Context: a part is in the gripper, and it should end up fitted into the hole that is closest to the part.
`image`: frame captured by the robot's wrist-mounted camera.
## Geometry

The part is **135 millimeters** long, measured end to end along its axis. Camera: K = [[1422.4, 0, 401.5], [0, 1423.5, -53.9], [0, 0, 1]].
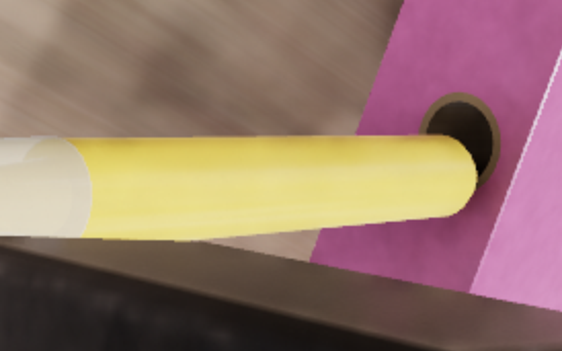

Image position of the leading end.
x=450, y=175
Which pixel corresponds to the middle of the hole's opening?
x=458, y=142
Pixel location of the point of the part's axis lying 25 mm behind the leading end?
x=369, y=180
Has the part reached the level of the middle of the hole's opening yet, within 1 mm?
No
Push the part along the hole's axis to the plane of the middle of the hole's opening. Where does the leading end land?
x=461, y=174
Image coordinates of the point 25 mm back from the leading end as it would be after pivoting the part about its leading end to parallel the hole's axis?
x=368, y=179
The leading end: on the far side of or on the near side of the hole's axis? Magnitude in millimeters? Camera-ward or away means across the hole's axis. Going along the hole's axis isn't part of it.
0.6 mm to the near side
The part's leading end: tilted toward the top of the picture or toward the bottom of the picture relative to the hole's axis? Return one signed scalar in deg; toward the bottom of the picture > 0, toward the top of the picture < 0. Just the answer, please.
-1
